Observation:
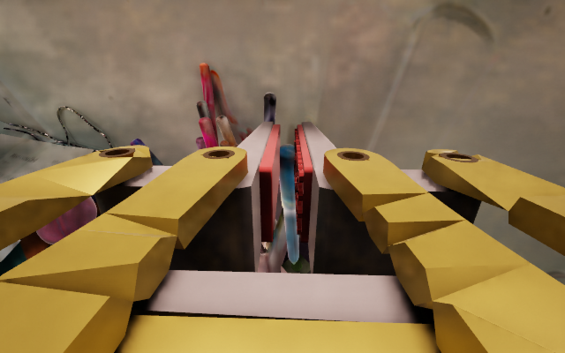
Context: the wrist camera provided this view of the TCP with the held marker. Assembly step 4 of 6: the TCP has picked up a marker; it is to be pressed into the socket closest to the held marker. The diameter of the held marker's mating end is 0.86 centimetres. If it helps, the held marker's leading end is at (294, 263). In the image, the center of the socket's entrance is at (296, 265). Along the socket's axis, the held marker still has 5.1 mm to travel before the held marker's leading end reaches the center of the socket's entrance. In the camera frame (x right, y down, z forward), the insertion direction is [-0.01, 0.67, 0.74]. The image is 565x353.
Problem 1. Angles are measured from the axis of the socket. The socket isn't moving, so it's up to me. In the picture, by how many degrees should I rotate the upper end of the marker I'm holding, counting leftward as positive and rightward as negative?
-3.6°

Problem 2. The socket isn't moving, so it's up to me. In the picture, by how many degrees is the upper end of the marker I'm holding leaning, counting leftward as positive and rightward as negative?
3.6°

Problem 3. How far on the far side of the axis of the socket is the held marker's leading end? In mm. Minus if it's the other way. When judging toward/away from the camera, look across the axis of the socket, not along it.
-0.8

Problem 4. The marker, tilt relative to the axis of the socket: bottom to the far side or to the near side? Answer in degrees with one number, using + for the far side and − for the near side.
1.3

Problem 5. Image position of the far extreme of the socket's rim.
(297, 260)

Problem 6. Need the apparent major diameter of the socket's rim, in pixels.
11 px

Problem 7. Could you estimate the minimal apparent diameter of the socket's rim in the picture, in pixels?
11 px

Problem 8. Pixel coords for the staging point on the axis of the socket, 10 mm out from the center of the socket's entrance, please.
(297, 260)

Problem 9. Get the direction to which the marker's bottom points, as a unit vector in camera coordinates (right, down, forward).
[0.06, 0.66, 0.75]

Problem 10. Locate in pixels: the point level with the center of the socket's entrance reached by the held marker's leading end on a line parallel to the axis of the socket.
(293, 266)
